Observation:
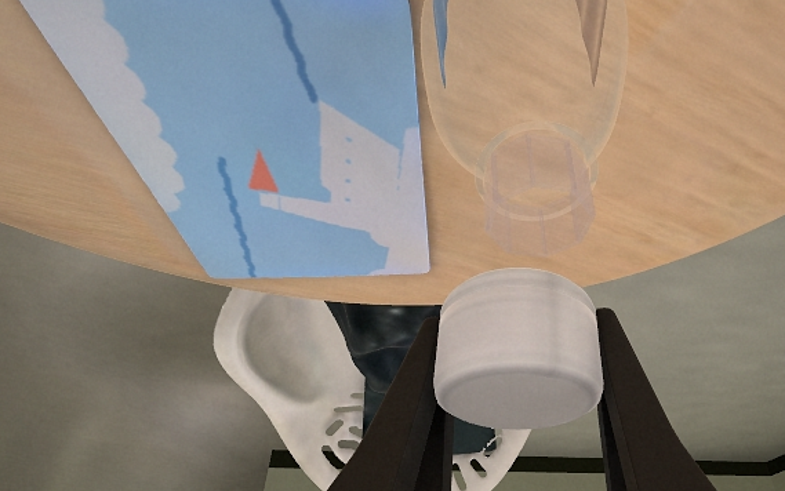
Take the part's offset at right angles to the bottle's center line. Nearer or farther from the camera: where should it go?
farther

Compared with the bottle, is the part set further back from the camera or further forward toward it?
Further forward

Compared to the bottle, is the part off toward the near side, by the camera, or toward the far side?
Toward the near side, 2 mm.

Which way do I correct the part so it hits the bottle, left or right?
right

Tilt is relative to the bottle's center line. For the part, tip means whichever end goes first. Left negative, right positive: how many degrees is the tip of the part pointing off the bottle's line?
3°
